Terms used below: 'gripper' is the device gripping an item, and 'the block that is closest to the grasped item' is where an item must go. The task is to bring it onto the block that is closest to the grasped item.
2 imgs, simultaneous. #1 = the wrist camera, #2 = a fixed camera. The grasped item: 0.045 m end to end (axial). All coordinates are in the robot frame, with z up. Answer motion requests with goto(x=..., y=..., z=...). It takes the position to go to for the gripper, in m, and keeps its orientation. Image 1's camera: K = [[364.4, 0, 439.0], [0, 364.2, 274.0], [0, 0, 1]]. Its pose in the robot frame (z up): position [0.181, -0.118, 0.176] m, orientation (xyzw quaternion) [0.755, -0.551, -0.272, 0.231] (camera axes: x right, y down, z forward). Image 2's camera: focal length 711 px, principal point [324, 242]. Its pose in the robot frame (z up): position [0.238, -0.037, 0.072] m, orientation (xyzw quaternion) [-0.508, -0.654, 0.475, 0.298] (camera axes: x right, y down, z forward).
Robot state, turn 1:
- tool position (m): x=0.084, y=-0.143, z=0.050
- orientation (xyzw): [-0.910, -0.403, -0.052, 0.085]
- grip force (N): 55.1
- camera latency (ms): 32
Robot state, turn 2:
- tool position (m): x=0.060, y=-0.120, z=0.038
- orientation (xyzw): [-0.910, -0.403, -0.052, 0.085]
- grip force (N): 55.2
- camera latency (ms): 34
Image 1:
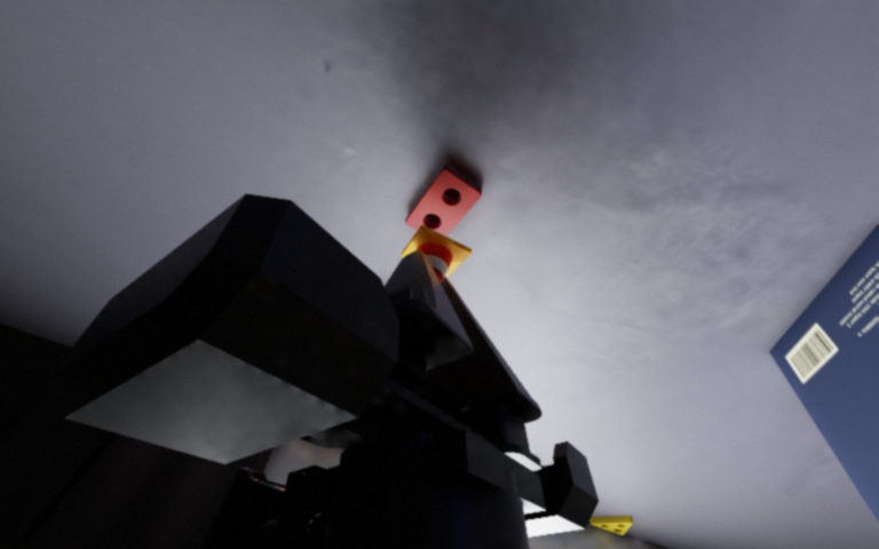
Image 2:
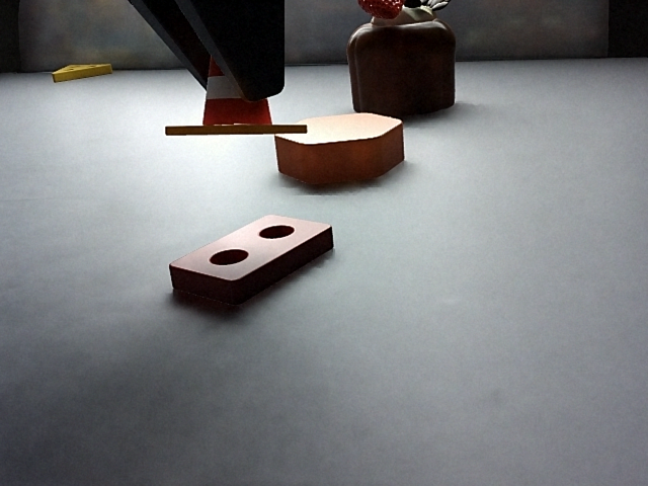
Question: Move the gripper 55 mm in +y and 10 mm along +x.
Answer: goto(x=0.070, y=-0.065, z=0.038)

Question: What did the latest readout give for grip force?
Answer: 55.2 N

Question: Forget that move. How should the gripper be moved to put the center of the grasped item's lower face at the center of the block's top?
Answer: goto(x=0.066, y=-0.117, z=0.009)
